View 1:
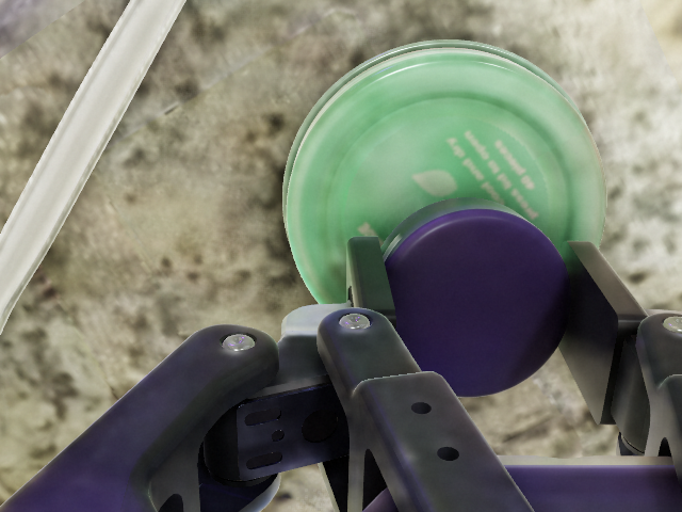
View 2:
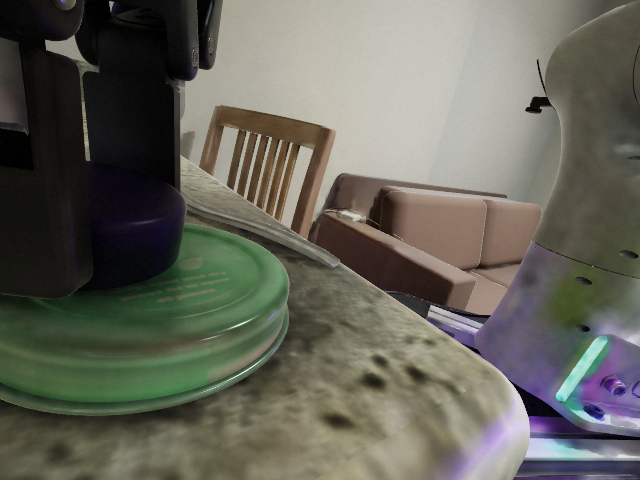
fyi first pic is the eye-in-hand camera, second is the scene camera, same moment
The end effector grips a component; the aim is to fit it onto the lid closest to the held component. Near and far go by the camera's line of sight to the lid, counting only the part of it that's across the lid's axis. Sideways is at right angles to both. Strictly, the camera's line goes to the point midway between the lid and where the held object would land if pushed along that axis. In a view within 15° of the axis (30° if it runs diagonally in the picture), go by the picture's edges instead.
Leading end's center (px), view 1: (460, 287)
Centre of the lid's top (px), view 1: (446, 219)
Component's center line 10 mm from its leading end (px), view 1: (470, 301)
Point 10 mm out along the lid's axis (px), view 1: (452, 234)
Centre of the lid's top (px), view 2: (157, 260)
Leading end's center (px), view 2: (88, 244)
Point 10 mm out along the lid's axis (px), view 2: (158, 223)
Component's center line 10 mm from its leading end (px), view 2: (90, 205)
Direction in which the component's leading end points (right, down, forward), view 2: [-0.30, 0.89, 0.36]
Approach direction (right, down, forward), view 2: [-0.20, 0.93, 0.31]
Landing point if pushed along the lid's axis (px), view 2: (89, 256)
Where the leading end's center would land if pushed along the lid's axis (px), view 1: (458, 281)
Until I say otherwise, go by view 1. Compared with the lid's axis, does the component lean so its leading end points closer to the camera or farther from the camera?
Farther
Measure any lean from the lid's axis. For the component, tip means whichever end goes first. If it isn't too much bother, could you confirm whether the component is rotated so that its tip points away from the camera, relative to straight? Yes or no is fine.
Yes
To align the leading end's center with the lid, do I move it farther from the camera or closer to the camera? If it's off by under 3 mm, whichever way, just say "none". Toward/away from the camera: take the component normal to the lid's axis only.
Closer
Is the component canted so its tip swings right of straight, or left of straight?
Left
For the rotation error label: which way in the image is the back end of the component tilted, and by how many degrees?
Right, 6°
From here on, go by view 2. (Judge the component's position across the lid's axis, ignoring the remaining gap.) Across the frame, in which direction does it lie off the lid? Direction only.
left
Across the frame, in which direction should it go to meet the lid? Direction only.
right
